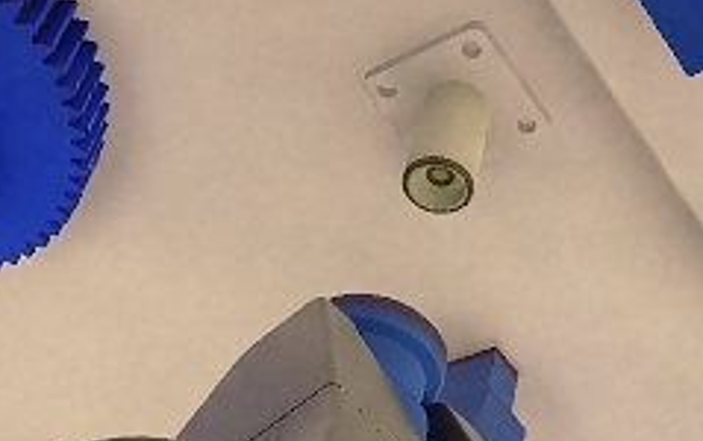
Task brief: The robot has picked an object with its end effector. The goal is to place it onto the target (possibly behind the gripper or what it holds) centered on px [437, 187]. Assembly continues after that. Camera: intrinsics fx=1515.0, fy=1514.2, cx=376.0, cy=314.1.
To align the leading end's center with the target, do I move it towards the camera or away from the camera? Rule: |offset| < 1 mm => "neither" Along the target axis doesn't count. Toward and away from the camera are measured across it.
Away
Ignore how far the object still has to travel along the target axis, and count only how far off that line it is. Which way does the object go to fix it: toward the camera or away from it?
Away from the camera, 7.0 mm.
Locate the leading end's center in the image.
[375, 342]
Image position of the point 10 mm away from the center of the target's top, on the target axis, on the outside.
[423, 246]
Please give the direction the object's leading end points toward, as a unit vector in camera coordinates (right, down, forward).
[0.19, -0.70, 0.68]
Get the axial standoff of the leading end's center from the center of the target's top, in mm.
31.8 mm
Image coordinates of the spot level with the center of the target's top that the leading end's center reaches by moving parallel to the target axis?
[427, 136]
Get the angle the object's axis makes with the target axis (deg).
1°
